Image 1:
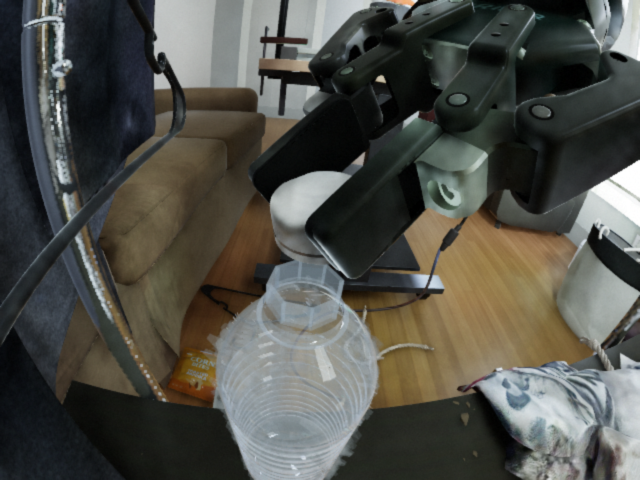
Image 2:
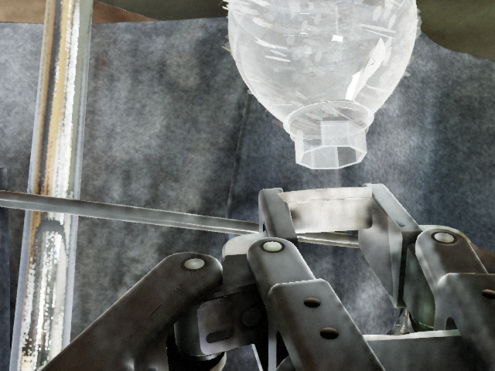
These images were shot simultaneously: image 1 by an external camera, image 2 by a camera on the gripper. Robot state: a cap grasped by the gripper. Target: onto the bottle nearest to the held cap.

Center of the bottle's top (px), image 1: (306, 282)
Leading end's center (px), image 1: (323, 229)
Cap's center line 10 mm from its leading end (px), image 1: (321, 200)
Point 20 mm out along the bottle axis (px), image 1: (313, 222)
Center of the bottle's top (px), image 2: (330, 157)
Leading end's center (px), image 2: (323, 191)
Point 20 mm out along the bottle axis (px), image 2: (335, 217)
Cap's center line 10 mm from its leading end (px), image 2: (325, 224)
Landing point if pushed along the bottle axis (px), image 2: (320, 149)
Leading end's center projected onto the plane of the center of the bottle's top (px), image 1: (318, 266)
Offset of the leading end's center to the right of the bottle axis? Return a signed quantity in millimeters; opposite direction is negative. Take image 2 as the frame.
-3.2
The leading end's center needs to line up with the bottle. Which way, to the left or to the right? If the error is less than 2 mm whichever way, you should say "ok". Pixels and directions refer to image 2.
Right
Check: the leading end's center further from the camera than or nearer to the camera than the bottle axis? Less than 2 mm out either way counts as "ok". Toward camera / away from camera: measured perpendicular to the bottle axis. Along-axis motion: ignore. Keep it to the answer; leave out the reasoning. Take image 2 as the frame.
Nearer
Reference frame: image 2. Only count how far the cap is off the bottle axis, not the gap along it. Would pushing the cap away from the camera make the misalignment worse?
No
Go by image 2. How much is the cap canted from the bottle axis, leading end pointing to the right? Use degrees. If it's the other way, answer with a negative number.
0
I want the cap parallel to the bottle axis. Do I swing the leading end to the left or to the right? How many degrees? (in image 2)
0°
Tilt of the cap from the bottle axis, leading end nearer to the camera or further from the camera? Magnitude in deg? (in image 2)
Nearer, 14°
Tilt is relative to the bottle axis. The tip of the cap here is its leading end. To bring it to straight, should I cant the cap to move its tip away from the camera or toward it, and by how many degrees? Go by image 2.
Tip away from the camera, 14°
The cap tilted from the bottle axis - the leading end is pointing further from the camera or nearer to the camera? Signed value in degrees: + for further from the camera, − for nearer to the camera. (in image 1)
10
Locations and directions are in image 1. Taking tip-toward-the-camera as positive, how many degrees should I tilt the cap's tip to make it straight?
10 degrees
